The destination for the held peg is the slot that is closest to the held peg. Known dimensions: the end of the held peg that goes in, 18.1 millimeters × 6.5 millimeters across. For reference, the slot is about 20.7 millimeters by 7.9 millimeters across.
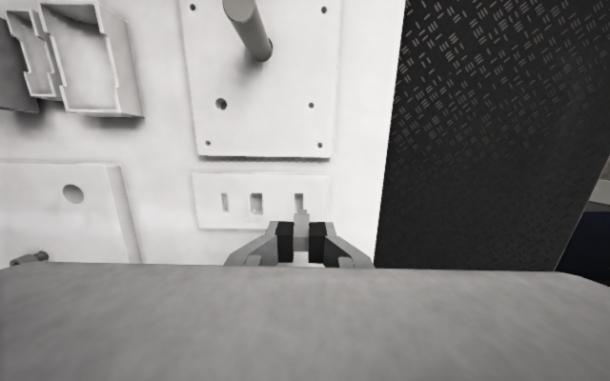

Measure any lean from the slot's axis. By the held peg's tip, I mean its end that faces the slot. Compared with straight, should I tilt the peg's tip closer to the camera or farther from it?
Farther from the camera.
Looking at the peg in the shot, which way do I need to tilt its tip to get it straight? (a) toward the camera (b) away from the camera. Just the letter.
b
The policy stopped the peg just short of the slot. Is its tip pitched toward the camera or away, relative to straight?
Its tip is pitched toward the camera.
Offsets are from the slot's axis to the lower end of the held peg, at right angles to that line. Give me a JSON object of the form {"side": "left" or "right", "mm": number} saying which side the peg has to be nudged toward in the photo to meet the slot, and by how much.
{"side": "left", "mm": 3.7}
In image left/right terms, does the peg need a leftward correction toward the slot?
Yes
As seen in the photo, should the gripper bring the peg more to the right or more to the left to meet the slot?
It should bring it more to the left.
